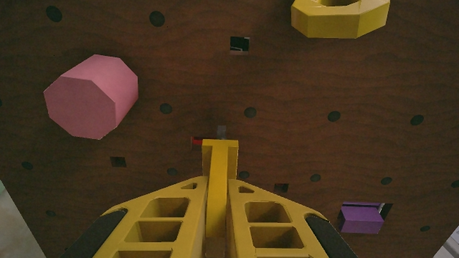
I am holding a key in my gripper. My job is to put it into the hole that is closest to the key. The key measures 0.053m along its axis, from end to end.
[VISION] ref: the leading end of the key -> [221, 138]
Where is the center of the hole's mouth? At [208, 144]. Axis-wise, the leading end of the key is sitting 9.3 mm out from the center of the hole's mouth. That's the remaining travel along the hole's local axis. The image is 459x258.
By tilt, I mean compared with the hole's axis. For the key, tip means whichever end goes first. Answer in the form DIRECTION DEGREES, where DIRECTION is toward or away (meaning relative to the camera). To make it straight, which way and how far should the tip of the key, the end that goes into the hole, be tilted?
away 4
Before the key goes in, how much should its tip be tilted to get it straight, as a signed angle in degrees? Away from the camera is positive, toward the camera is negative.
+4°
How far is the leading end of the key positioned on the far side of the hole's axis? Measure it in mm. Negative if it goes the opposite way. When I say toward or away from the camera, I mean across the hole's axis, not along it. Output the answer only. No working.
-10.9
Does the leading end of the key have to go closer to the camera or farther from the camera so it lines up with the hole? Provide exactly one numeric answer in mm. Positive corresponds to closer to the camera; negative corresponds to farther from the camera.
-10.9
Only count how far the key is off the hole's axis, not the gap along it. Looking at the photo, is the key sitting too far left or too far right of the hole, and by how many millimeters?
Too far right, 6.1 mm
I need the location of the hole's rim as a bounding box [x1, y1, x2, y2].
[190, 136, 226, 151]
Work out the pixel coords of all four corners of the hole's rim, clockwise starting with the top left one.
[190, 136], [226, 138], [225, 151], [191, 150]
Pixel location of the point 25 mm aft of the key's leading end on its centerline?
[219, 179]
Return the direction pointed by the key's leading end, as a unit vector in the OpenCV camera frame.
[0.01, -0.60, 0.80]
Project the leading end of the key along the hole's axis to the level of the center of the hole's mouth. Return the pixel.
[222, 128]
